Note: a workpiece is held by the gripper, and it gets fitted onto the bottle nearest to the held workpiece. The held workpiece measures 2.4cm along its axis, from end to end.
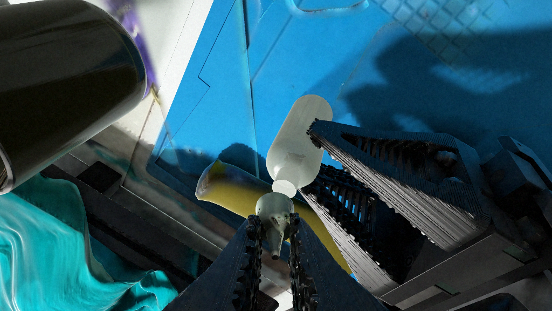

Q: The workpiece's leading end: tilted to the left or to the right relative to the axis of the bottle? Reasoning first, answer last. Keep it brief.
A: Leading end at [274, 207]
20 mm back along its center line: [274, 247]
If it were straight, that would be at [258, 251]
The difference has a component of 14.3 px to the right
At about 3.08 px/mm, that's 14.3 / 3.08 = 4.6 mm
Its back end leans asin(4.6 / 20) = 13° that way, so its leading end points to the left
Answer: Left
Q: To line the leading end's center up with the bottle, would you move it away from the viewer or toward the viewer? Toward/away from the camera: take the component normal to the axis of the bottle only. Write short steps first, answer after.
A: Leading end at [274, 207], bottle at [283, 189]
Gap along the axis ≈ 14.1 mm
Pushed straight on, it lands at [284, 183]
Its miss has a component of 5.2 px toward the viewer
Scale that way ≈ 1.68 px/mm
Offset = 5.2 / 1.68 = 3.1 mm
Answer: Away
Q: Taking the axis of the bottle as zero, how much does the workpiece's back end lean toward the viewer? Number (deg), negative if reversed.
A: 11
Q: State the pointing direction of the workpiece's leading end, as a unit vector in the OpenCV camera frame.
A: [0.00, -0.48, 0.88]
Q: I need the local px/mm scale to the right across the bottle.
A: 2.3
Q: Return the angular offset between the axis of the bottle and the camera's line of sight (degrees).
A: 45
